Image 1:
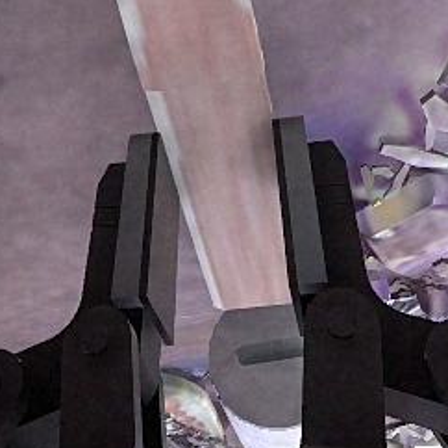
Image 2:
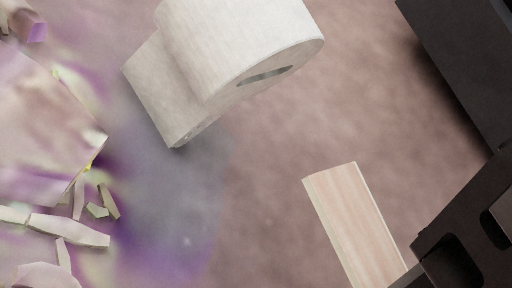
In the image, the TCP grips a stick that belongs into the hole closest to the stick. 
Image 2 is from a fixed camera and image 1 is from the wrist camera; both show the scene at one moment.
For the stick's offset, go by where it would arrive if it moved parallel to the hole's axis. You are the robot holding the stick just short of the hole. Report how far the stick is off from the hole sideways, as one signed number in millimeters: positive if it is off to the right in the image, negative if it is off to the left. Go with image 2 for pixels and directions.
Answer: +2.2 mm
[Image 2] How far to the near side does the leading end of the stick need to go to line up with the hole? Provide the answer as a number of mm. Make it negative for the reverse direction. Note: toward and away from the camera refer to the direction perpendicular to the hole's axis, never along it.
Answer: -4.0
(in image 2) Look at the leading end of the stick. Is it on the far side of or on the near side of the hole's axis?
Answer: near side
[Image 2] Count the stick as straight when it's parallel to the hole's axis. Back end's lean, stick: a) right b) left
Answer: b
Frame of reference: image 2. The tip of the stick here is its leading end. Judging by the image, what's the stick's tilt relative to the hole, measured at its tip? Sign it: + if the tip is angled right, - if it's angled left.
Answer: 5°
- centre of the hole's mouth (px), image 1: (277, 350)
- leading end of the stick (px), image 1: (260, 297)
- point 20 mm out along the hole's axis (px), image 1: (264, 314)
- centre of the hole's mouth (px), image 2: (265, 75)
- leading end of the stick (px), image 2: (328, 170)
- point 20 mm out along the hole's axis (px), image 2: (297, 131)
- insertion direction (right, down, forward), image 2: [-0.49, -0.86, 0.16]
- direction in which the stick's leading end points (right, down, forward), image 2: [-0.42, -0.89, 0.16]
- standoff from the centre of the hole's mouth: 35.6 mm
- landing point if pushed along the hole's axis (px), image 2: (270, 69)
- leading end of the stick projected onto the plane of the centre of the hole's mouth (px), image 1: (285, 363)
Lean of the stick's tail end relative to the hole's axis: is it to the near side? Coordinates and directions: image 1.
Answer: no
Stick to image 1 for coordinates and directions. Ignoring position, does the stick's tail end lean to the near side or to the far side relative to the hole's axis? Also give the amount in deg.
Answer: 3° to the far side
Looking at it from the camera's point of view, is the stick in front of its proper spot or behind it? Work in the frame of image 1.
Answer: front
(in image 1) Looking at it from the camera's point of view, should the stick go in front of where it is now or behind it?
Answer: behind
